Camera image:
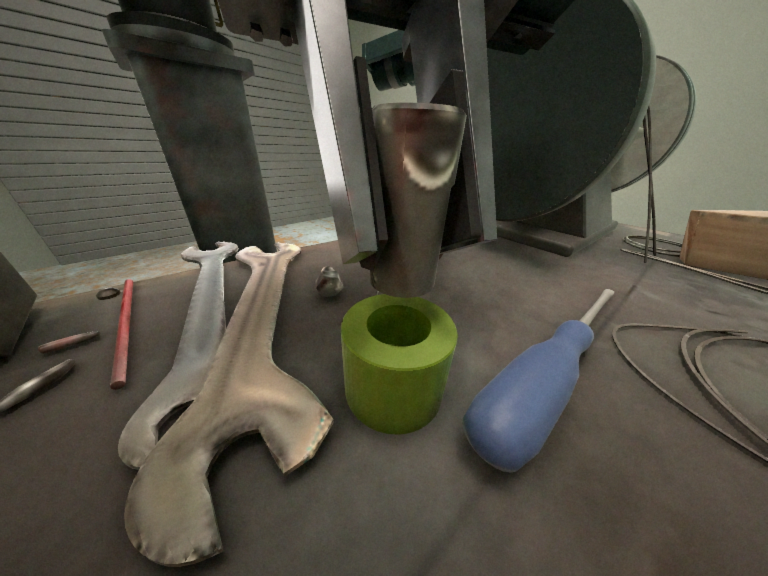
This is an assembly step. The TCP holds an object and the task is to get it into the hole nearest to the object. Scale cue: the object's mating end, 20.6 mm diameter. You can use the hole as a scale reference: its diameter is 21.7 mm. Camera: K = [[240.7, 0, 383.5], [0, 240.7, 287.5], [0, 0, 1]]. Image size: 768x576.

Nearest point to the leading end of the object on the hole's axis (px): [402, 286]
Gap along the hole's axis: 14.5 mm
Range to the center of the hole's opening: 8.2 cm
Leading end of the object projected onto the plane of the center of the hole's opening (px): [398, 316]
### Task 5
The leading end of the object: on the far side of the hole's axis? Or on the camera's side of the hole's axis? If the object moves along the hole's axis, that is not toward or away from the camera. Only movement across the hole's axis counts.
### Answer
Far side
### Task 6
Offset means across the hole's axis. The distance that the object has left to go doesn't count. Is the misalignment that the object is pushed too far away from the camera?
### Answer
Yes
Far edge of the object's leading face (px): [403, 265]
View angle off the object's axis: 60.9°
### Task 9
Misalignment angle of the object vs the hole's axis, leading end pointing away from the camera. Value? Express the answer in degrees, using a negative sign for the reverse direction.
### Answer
0.6
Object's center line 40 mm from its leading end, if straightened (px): [414, 130]
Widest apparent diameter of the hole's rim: 65 px
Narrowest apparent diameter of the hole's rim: 41 px
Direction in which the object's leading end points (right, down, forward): [-0.04, 0.85, 0.52]
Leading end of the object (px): [401, 280]
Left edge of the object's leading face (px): [370, 277]
